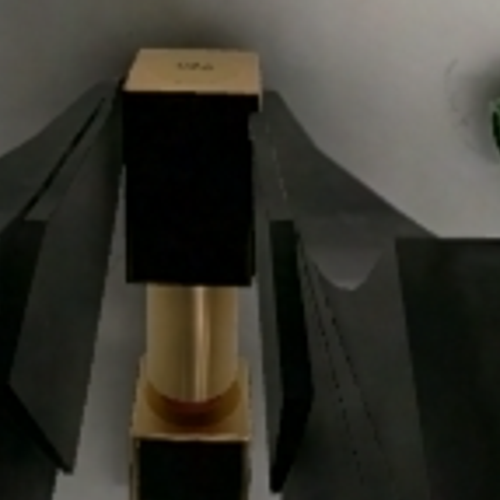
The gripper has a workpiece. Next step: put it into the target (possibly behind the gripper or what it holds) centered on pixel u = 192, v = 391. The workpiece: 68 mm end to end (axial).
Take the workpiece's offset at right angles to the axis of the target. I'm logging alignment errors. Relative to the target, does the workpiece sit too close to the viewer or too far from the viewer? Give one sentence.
It sits too close to the viewer.
